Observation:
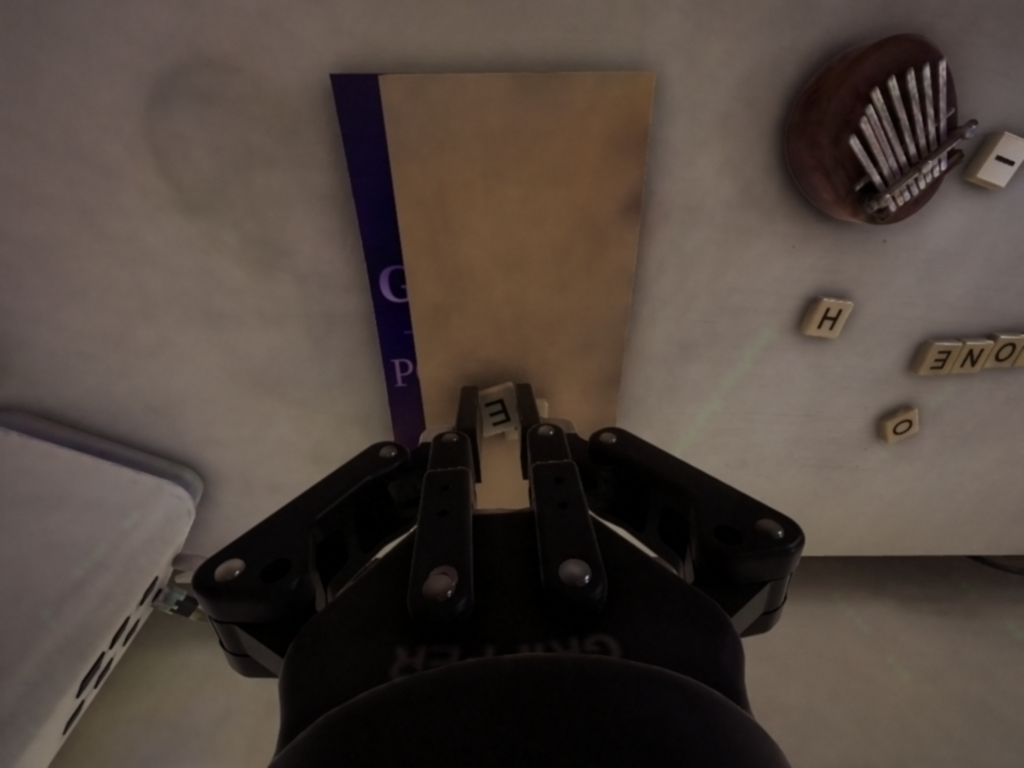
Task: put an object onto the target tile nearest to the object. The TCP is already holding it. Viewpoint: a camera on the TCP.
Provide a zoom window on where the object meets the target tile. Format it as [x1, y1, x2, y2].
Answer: [420, 310, 590, 480]
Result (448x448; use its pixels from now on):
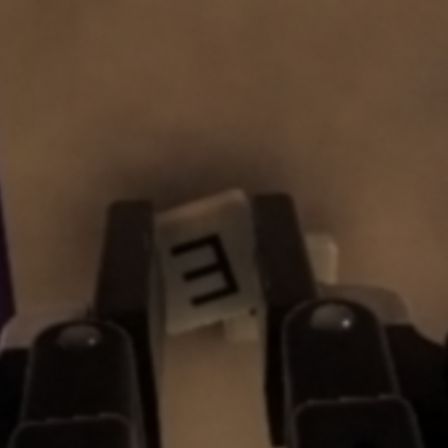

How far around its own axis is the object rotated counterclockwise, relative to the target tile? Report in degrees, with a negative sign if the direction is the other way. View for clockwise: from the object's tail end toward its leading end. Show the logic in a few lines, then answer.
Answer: Across its leading end, its midline runs from (147, 274) to (260, 237)
Matched to the target tile, that would run from (144, 259) to (263, 252)
So it's rolled about 17° counterclockwise
So: 17

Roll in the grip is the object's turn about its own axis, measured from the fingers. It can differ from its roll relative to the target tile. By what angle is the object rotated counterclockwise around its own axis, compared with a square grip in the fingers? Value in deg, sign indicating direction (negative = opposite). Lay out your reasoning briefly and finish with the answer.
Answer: Across its leading end, its midline runs from (147, 274) to (260, 237)
Square in the fingers, that would run from (144, 260) to (263, 252)
So it's rolled about 16° counterclockwise
So: 16

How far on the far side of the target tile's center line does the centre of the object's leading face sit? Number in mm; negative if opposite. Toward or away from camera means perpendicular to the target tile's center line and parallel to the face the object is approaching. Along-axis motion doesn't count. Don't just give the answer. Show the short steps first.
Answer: Leading end at (203, 256), target tile at (281, 294)
Gap along the axis ≈ 5.0 mm
Pushed straight on, it lands at (201, 240)
Its miss has a component of 68.1 px to the near side
Scale that way ≈ 5.06 px/mm
Offset = 68.1 / 5.06 = 13.5 mm
So: -13.5

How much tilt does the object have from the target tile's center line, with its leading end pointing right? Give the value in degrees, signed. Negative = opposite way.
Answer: 1

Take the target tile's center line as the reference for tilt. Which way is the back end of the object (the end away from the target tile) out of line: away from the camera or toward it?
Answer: Toward it
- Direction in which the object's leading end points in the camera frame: [-0.06, -0.38, 0.92]
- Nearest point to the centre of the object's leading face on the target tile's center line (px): (284, 311)
